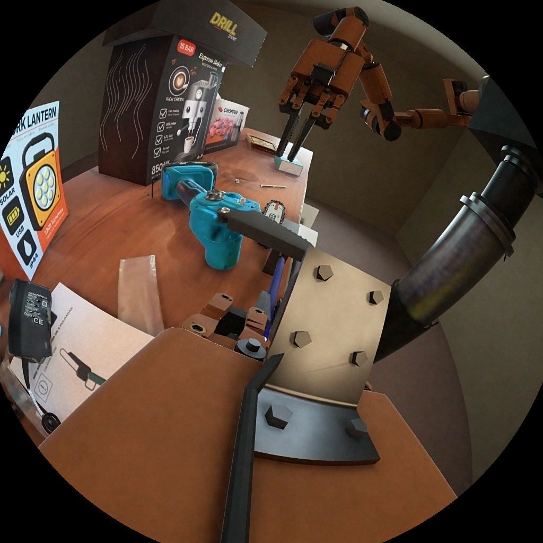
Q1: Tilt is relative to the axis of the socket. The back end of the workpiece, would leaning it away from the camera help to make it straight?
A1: Yes
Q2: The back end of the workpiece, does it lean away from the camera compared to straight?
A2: No
